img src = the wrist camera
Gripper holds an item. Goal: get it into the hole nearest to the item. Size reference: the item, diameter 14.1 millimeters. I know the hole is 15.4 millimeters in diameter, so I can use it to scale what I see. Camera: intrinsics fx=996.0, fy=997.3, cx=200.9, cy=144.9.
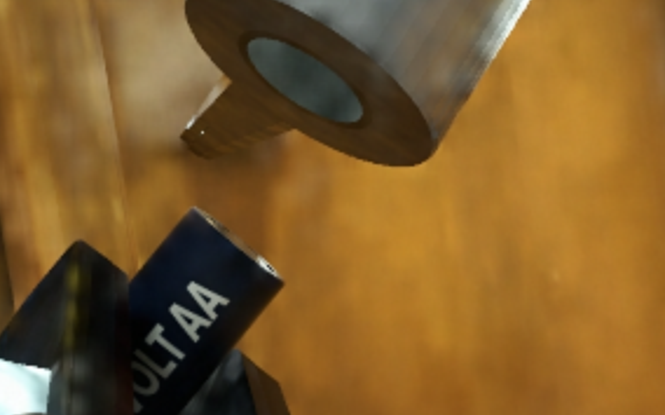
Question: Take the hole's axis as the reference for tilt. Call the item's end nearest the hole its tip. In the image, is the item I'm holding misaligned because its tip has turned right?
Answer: Yes
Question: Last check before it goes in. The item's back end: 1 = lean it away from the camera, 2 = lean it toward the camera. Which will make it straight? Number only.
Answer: 2
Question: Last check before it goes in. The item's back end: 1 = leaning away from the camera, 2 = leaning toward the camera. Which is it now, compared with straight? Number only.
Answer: 1
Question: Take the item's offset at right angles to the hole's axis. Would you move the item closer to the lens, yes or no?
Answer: Yes
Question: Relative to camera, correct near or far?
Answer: Near
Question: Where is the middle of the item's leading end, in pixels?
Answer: (240, 241)
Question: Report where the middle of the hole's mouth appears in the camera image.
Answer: (303, 81)
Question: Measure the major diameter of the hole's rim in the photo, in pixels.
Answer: 134
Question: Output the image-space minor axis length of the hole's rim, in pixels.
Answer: 47
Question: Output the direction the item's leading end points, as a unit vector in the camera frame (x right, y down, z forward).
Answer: [0.63, -0.77, -0.02]
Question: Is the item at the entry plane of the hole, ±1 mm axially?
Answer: no
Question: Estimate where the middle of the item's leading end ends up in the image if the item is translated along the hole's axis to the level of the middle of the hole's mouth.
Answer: (324, 114)
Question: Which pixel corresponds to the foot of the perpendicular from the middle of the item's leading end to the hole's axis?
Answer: (215, 213)
